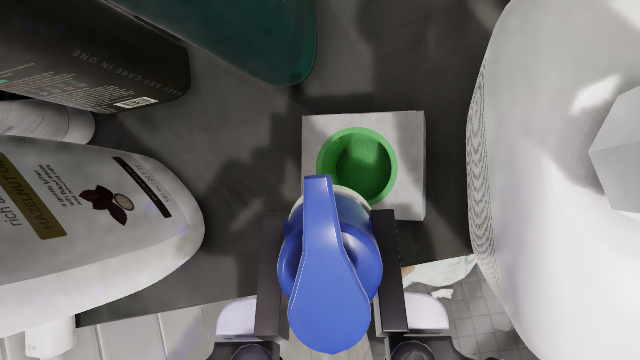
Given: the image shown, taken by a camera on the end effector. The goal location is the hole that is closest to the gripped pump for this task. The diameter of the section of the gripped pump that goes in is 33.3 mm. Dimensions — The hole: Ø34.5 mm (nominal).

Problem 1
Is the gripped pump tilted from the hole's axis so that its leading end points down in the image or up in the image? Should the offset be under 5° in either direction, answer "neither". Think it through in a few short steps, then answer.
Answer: Leading end at (331, 224)
50 mm back along its center line: (331, 291)
If it were straight, that would be at (282, 243)
The difference has a component of 47.4 px down in the image
At about 3.82 px/mm, that's 47.4 / 3.82 = 12.4 mm
Its rear end leans asin(12.4 / 50) = 14° that way, so its leading end points up in the image
So: up

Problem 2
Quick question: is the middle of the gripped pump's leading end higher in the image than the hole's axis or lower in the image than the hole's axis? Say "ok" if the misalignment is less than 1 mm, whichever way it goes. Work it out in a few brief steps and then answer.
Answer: Leading end at (331, 224), hole at (355, 167)
Gap along the axis ≈ 39.4 mm
Pushed straight in, it lands at (353, 216)
Its miss has a component of 48.7 px down in the image
Scale that way ≈ 2.07 px/mm
Offset = 48.7 / 2.07 = 23.5 mm
So: lower

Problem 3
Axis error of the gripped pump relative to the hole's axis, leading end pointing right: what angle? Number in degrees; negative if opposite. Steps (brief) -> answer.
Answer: Leading end at (331, 224)
50 mm back along its center line: (331, 291)
If it were straight, that would be at (282, 243)
The difference has a component of 44.9 px right
At about 3.62 px/mm, that's 44.9 / 3.62 = 12.4 mm
Its rear end leans asin(12.4 / 50) = 14° that way, so its leading end points left
So: -14
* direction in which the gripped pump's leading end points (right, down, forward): [0.03, -0.24, 0.97]
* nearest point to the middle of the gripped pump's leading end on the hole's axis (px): (334, 163)
